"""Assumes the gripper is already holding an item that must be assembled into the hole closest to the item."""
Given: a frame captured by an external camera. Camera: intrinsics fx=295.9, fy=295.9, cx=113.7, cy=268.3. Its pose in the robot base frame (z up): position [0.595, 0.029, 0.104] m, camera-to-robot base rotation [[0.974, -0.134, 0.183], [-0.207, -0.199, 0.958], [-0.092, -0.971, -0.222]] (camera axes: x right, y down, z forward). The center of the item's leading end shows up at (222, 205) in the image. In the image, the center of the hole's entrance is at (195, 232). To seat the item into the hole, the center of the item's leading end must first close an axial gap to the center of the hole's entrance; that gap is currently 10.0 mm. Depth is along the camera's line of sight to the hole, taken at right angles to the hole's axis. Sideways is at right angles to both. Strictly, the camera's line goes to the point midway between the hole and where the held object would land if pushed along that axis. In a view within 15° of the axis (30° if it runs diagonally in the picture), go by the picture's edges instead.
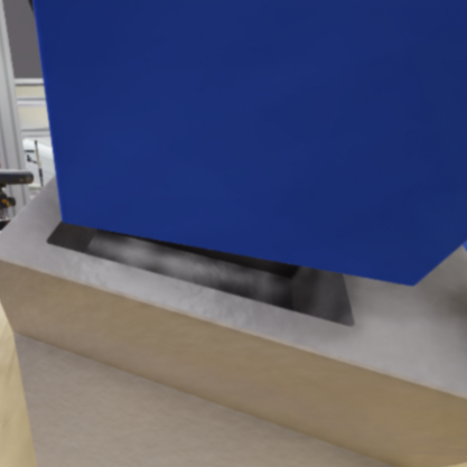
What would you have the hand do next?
Twist the item 4.7° clockwise, as seen from its rear end. Shift the item 3.8 mm left and 1.3 mm away from the camera. Then slide it straight in.
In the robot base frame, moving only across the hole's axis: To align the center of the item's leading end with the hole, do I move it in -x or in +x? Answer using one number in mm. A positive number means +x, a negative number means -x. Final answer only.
-2.3
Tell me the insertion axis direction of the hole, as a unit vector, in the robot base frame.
[0.01, 0.58, -0.82]
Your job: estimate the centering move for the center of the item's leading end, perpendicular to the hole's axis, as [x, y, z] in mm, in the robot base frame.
[-2.3, 2.7, 1.8]
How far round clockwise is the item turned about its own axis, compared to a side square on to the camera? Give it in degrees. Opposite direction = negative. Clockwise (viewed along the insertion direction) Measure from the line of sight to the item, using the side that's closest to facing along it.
-9.5
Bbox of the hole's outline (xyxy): [44, 173, 355, 328]
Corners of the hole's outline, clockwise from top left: (97, 173), (330, 222), (355, 328), (44, 242)
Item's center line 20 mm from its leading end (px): (256, 105)
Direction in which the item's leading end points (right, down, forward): [-0.02, 0.69, 0.72]
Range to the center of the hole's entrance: 7.7 cm
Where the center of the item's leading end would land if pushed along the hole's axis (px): (210, 239)
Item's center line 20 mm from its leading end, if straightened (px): (258, 106)
